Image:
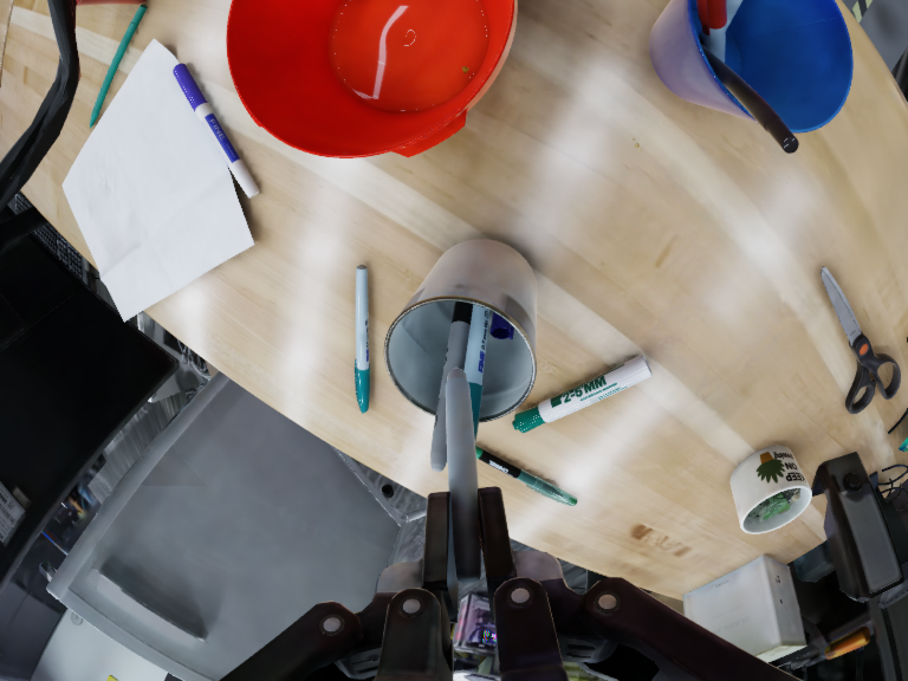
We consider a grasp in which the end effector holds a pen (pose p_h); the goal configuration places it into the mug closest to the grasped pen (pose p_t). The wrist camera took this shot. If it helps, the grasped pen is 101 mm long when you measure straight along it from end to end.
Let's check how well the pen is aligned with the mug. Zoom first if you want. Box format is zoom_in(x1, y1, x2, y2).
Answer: zoom_in(290, 210, 590, 510)
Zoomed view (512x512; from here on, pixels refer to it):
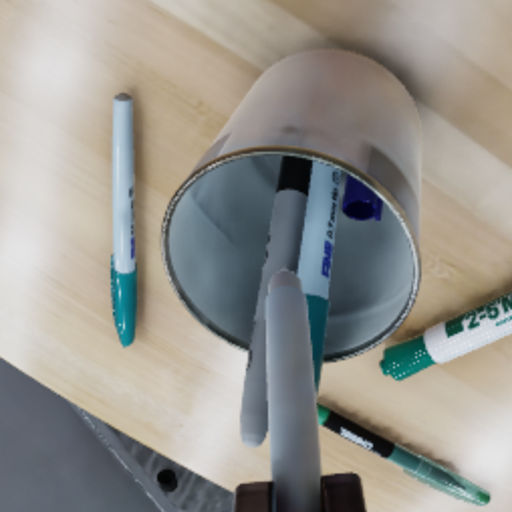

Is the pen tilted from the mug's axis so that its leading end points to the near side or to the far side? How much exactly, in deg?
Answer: far side, 4.6 degrees

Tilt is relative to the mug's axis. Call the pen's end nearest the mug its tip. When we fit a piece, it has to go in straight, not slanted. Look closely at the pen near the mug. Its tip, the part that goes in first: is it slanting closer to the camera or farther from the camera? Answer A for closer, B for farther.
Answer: B

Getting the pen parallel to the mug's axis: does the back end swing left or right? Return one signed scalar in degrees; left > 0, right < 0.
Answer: 12.5

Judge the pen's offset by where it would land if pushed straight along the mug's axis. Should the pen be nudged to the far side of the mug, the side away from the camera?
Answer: Yes

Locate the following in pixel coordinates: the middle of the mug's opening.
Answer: (286, 269)

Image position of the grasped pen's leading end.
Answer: (284, 267)

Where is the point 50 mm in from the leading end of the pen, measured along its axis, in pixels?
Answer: (292, 406)

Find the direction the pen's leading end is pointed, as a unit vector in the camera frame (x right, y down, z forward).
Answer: [-0.03, -0.52, 0.85]

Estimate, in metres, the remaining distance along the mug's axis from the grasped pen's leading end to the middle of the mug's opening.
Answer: 0.0057 m

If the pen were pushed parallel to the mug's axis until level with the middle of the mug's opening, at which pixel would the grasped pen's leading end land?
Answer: (288, 255)

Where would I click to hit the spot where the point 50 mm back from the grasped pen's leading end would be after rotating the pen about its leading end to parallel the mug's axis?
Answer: (238, 406)

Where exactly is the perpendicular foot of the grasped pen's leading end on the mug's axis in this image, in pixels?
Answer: (282, 282)

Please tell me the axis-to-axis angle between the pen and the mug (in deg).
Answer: 13.3 degrees
